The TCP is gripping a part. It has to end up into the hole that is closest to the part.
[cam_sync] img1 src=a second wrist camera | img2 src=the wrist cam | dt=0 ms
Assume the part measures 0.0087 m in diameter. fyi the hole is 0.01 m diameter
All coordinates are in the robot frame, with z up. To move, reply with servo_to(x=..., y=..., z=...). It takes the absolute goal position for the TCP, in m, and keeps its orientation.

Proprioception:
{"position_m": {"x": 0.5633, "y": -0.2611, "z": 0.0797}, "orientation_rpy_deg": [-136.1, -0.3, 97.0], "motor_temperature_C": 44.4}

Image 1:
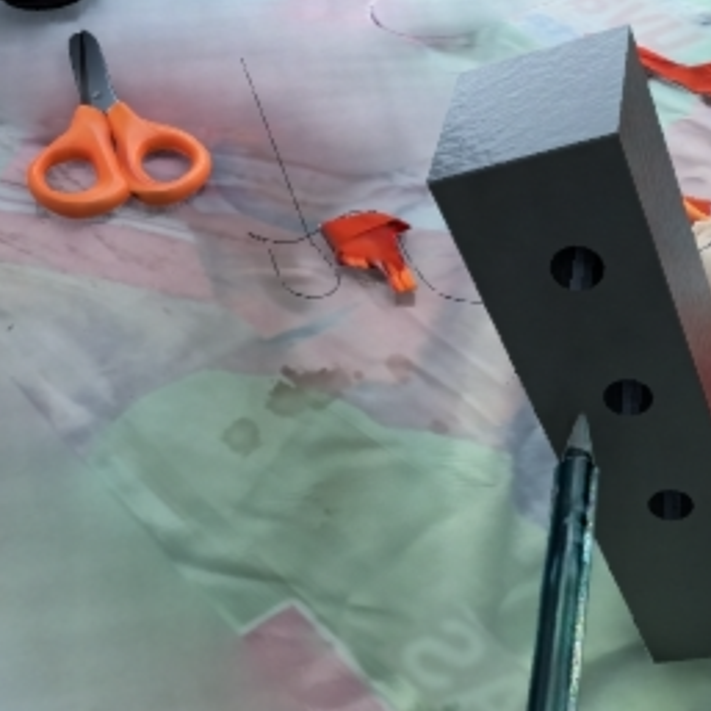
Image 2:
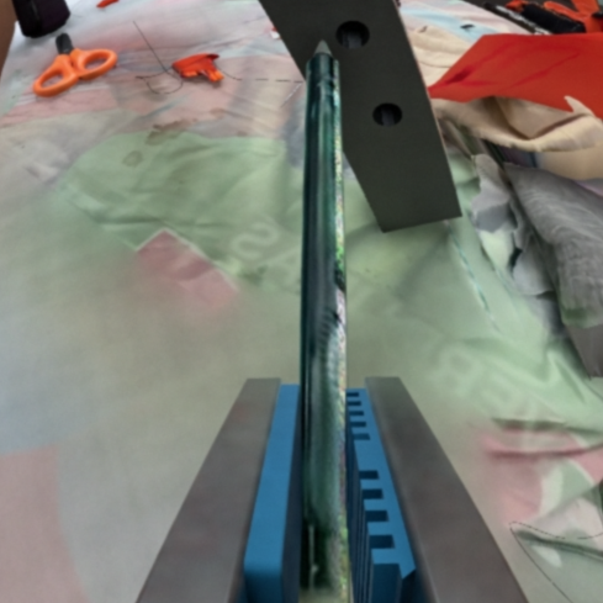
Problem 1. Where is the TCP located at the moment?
{"x": 0.5633, "y": -0.2611, "z": 0.0797}

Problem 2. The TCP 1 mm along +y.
servo_to(x=0.5633, y=-0.2601, z=0.0797)

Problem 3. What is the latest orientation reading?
[-136.1, -0.3, 97.0]
